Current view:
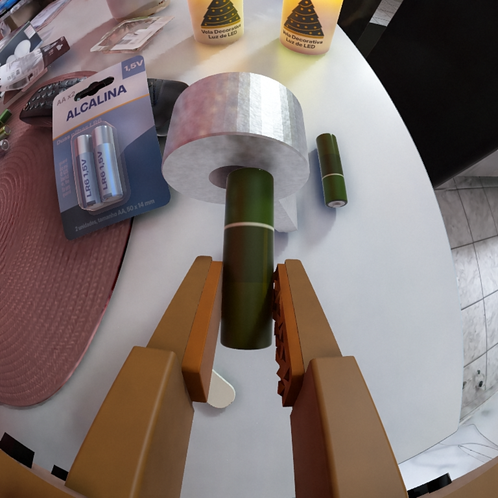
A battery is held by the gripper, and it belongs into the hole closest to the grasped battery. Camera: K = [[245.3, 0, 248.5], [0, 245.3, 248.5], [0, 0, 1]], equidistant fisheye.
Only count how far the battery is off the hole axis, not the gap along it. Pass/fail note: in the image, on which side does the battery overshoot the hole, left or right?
Right
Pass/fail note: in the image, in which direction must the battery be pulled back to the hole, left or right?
Left
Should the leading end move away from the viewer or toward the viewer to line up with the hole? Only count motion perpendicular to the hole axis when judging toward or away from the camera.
away
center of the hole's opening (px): (235, 178)
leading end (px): (250, 173)
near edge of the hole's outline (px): (234, 165)
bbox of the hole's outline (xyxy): [208, 165, 261, 190]
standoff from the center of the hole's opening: 0.8 mm
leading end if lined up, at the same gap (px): (235, 181)
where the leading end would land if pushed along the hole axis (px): (250, 171)
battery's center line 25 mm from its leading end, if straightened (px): (249, 254)
